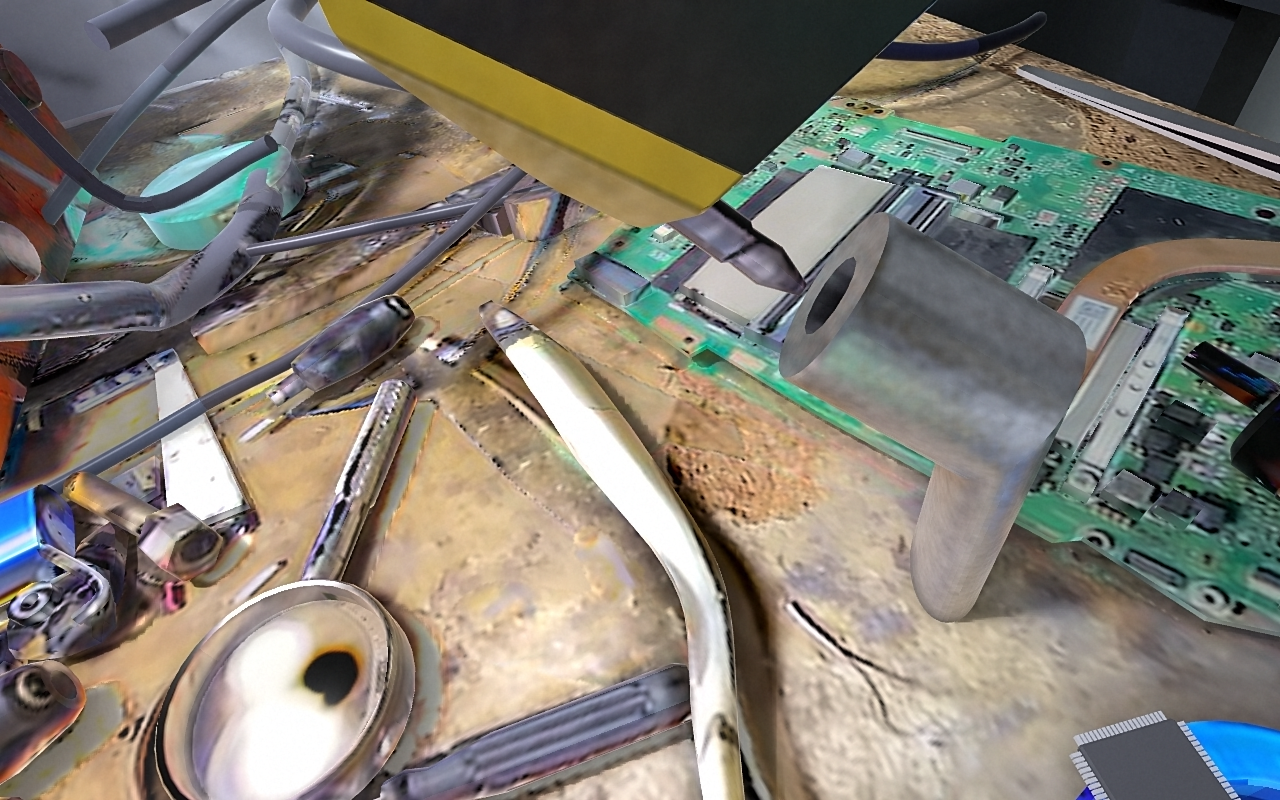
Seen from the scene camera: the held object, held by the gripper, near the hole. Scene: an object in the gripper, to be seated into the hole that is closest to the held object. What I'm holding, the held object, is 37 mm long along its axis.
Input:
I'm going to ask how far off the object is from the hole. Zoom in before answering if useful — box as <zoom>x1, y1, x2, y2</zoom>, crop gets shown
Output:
<zoom>610, 110, 870, 370</zoom>
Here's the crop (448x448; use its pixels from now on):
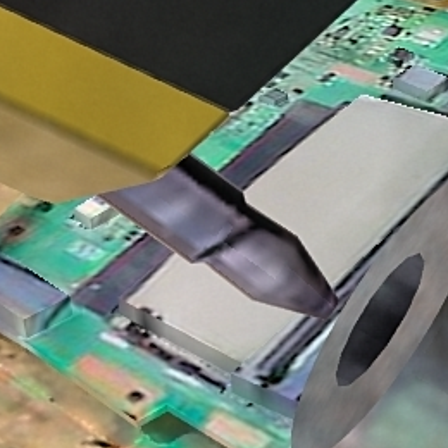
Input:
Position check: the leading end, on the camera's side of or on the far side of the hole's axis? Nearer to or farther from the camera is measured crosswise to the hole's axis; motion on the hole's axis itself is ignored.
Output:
Camera's side
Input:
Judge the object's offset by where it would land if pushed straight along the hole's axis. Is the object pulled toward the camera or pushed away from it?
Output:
pulled
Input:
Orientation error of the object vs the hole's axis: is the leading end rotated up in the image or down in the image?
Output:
Down
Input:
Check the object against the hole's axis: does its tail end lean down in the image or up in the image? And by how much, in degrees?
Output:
Up, 6°
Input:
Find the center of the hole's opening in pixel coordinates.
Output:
[378, 320]
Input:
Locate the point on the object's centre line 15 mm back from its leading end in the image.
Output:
[174, 196]
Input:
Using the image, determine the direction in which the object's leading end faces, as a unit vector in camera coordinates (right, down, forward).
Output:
[0.82, 0.55, 0.12]
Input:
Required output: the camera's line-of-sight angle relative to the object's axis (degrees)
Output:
78°
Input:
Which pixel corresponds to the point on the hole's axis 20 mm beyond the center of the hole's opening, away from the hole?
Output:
[158, 195]
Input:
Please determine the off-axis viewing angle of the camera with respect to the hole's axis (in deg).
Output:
75°
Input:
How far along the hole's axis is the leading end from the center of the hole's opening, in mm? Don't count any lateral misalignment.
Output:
4.0 mm
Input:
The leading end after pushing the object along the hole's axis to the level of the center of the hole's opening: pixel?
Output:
[375, 334]
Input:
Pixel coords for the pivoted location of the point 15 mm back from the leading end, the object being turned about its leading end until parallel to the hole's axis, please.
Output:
[163, 214]
